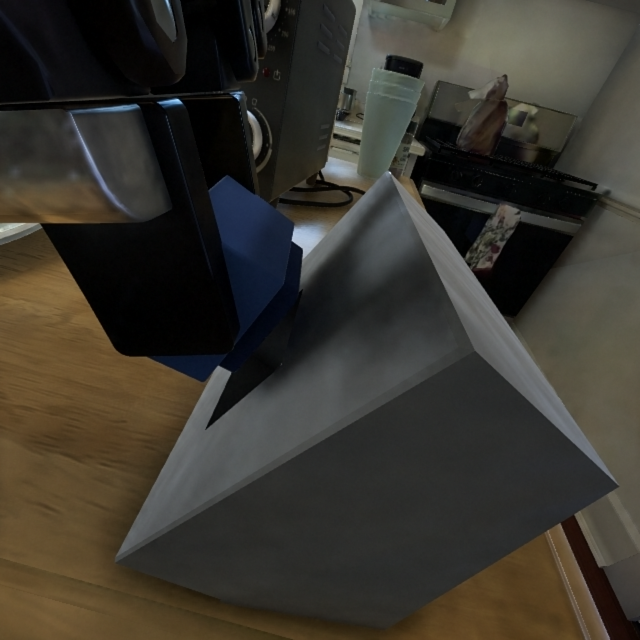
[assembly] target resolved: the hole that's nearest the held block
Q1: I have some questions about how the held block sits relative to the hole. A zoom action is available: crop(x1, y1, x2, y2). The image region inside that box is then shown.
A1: crop(70, 150, 440, 520)
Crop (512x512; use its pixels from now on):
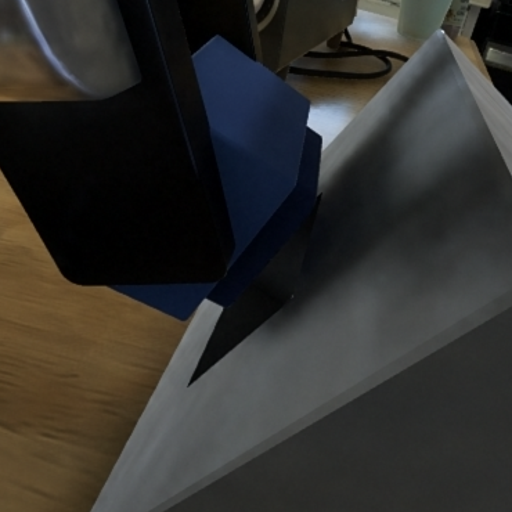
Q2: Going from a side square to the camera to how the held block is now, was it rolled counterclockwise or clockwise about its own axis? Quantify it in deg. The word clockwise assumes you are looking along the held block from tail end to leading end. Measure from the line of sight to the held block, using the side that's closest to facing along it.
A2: Clockwise, 33°
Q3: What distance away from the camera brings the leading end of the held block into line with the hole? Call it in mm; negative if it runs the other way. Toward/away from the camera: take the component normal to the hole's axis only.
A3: 9.9
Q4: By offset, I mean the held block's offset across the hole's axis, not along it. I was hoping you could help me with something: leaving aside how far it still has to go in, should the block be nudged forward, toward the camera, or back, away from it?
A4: back
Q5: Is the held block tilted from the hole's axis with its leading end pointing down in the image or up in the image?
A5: Up
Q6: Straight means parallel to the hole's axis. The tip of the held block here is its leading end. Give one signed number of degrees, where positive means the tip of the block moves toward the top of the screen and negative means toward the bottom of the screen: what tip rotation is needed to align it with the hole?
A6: -6
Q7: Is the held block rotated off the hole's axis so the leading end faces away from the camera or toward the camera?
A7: Away
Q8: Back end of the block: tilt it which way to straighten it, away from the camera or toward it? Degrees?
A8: Away from the camera, 2°
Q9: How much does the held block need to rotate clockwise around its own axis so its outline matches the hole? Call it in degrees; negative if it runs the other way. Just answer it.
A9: 3
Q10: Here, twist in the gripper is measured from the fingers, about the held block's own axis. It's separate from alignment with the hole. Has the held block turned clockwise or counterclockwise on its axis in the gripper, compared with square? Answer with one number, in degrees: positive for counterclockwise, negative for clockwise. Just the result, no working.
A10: 2
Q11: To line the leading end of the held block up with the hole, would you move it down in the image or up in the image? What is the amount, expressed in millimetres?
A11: Down, 11.6 mm
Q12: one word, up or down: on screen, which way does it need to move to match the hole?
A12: down
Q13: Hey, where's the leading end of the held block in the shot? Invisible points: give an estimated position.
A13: (276, 218)
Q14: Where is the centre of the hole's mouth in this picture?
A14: (258, 283)
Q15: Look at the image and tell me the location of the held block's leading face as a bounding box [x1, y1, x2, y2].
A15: [222, 131, 324, 316]
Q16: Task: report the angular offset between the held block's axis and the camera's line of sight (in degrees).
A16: 78°
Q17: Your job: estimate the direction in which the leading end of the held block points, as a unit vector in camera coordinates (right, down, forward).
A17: [0.79, 0.50, 0.36]
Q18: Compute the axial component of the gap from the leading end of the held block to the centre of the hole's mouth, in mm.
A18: 6.6 mm
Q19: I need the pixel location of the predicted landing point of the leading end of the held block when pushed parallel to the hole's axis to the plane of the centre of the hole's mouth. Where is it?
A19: (306, 240)
